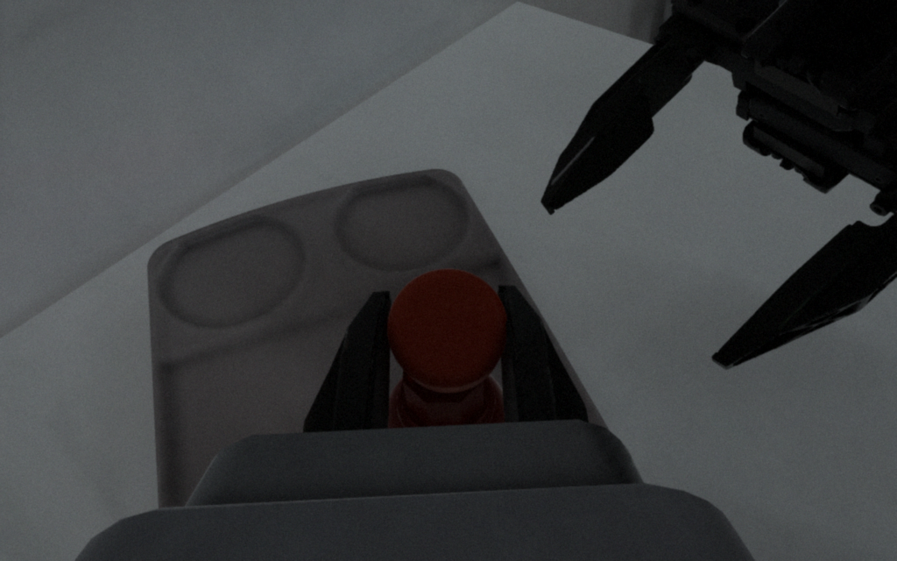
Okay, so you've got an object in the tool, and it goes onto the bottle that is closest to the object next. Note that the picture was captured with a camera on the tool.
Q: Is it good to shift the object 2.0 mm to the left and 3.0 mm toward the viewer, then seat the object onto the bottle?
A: Not yet. Tilt the object's rear end 23.9° away from the viewer, pivoting on its leading end. Then make that move, and guide it straight on.
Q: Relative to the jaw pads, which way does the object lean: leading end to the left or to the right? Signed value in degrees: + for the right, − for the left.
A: -0.5
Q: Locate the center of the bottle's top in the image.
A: (443, 365)
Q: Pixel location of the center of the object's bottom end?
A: (448, 338)
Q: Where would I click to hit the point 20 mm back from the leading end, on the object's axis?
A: (447, 324)
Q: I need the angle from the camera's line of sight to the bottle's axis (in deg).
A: 30.6°
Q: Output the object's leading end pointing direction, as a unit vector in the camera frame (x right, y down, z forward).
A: [0.02, 0.26, 0.96]
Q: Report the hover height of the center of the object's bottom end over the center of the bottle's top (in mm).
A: 9.7 mm
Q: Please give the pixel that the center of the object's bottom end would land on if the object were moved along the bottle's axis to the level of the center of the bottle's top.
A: (449, 356)
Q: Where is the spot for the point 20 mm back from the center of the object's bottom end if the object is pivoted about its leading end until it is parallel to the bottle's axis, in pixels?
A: (446, 294)
